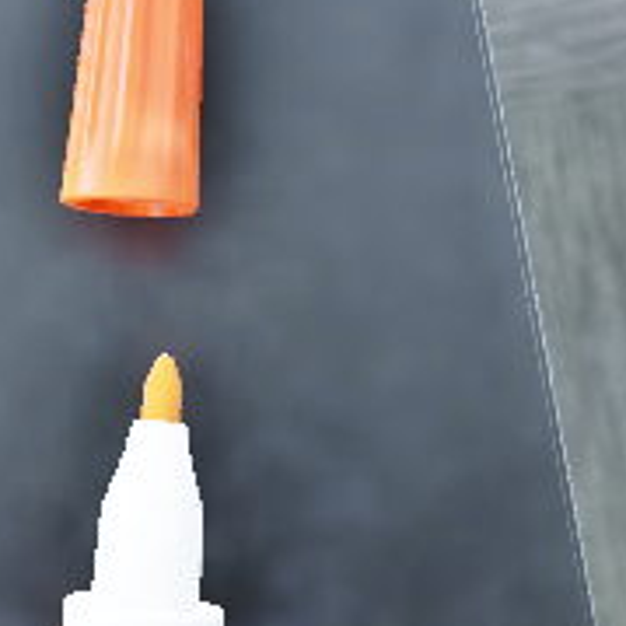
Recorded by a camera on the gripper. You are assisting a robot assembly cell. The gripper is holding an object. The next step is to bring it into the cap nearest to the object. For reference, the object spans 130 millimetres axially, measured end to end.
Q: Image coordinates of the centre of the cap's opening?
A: (128, 207)
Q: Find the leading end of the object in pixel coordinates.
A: (165, 353)
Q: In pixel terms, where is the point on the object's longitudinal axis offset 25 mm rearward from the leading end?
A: (144, 602)
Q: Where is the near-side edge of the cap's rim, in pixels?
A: (128, 200)
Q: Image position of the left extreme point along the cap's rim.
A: (74, 203)
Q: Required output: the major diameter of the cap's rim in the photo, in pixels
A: 107 px
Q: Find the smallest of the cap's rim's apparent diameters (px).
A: 13 px
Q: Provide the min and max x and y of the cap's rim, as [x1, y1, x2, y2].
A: [75, 199, 182, 215]
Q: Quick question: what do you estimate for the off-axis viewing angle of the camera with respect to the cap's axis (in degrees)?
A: 83 degrees
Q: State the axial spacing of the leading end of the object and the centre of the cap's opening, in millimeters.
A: 15 mm
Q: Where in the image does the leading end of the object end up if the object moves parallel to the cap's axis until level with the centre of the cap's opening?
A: (177, 206)
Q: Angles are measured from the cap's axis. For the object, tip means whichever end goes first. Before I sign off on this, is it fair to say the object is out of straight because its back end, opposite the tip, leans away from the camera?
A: No
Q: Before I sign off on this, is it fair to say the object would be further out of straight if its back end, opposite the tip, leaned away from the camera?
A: No
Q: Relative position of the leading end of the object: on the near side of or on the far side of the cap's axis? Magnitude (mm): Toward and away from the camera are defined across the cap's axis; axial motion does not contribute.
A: Can't tell exactly from this view: probably between 14 mm to the near side and 1 mm to the near side. A closer look or another angle would help.
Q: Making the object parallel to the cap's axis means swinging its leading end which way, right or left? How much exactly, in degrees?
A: 0 degrees
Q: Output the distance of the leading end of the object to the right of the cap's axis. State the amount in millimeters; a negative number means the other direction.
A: 5
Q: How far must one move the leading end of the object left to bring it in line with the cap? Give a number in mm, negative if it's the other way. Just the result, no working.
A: 5
